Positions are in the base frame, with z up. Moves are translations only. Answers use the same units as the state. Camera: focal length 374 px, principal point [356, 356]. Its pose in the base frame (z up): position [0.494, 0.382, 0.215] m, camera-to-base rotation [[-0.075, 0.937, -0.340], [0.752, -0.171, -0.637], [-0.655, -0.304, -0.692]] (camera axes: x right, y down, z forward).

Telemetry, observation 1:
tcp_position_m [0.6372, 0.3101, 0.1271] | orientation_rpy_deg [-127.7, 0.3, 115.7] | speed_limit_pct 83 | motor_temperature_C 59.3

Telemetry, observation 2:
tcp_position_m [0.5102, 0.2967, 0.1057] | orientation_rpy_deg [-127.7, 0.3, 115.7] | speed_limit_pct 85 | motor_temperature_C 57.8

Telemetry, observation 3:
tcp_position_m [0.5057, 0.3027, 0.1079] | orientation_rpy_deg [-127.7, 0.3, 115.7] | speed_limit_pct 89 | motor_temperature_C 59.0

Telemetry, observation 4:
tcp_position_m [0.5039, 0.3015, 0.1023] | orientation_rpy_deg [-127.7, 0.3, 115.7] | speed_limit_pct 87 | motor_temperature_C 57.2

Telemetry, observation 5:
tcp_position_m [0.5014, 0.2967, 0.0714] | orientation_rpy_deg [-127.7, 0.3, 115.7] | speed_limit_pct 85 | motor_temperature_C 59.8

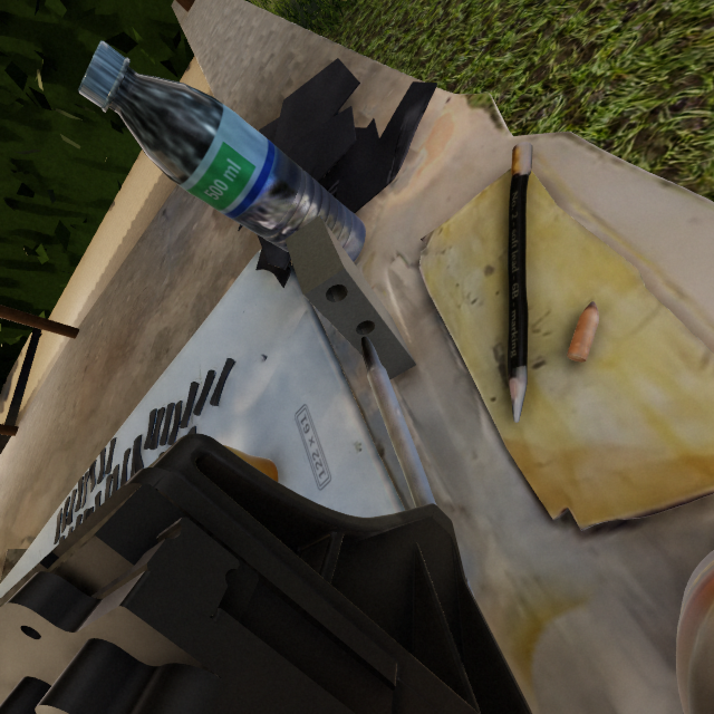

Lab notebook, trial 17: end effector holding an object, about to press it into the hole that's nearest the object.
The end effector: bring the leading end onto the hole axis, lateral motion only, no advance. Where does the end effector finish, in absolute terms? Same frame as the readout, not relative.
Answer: [0.5007, 0.2979, 0.0678]
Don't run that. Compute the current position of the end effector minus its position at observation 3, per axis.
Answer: [-0.0043, -0.0060, -0.0365]
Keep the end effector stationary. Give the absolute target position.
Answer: [0.5014, 0.2967, 0.0714]
